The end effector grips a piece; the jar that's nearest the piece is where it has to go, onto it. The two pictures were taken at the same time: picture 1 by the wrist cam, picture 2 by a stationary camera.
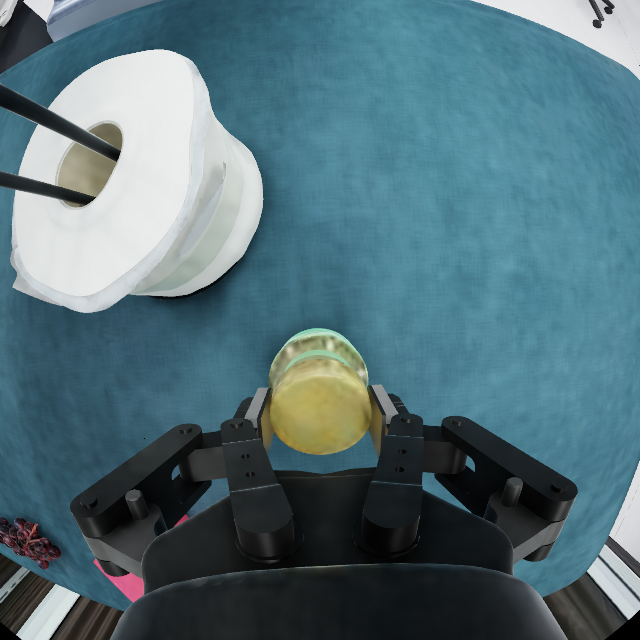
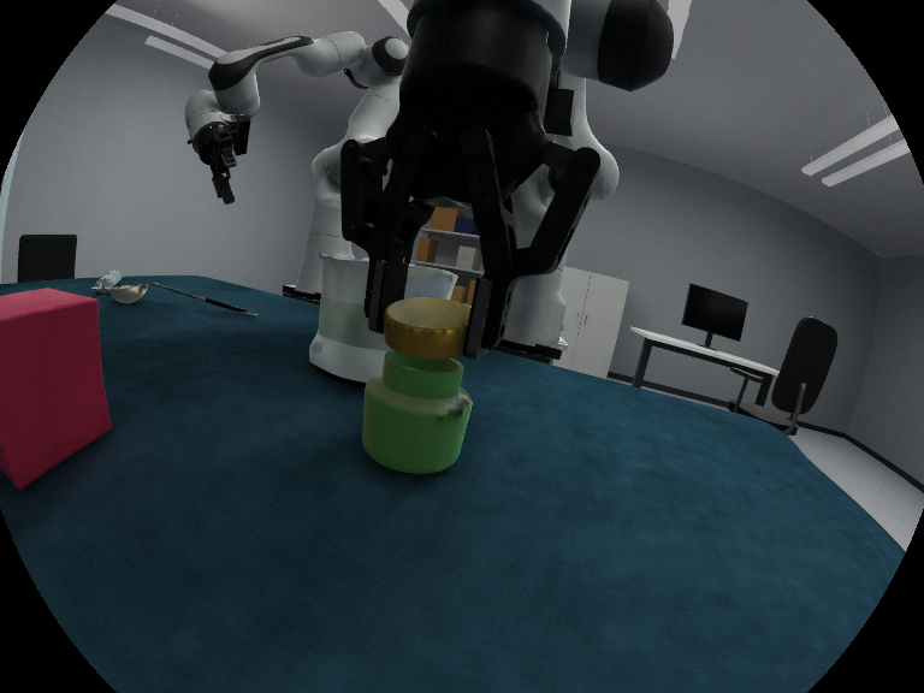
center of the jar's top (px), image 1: (318, 393)
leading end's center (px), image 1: (320, 400)
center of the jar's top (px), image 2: (424, 360)
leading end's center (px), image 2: (429, 338)
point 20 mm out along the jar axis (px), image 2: (430, 323)
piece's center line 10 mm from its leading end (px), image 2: (431, 320)
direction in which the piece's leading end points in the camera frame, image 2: [-0.10, 0.90, 0.43]
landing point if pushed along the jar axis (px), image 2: (426, 360)
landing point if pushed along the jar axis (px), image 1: (319, 392)
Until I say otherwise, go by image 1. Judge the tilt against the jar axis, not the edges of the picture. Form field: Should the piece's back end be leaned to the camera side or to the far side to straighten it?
The back end should be leaned 15° to the camera side.
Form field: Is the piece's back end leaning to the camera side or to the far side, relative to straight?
The back end leans 15° to the far side.
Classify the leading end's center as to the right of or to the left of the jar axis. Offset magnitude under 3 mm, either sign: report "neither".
neither
